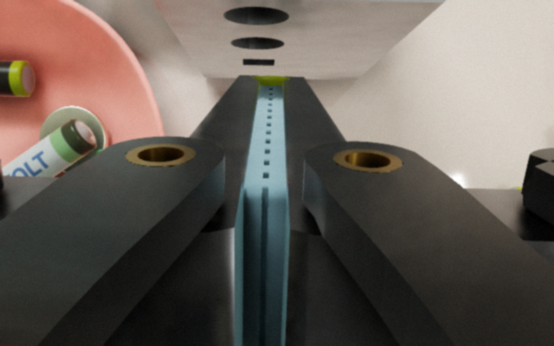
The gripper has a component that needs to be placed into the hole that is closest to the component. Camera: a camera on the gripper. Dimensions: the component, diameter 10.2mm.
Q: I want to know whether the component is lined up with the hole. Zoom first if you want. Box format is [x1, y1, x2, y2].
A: [220, 0, 360, 140]
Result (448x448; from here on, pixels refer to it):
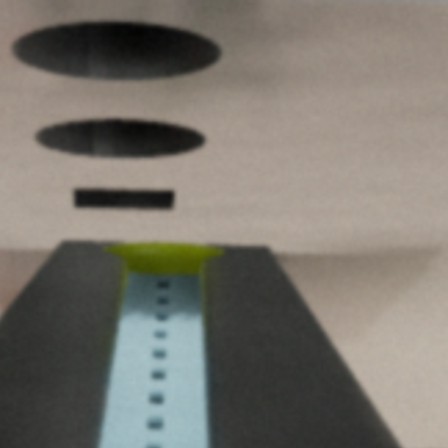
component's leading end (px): [162, 253]
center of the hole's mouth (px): [120, 139]
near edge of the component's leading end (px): [163, 238]
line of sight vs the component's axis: 80°
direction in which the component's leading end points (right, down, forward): [0.01, -1.00, 0.00]
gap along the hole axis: 8.3 mm
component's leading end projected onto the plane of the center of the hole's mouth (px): [163, 128]
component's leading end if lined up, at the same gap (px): [119, 260]
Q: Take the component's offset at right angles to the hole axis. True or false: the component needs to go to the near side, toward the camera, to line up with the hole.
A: False
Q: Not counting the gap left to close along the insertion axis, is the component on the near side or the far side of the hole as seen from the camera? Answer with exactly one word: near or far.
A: near
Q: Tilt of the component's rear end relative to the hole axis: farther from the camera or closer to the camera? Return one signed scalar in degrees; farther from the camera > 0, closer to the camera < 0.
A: -1
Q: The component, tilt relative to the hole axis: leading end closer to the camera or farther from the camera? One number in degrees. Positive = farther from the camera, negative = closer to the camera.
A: 1
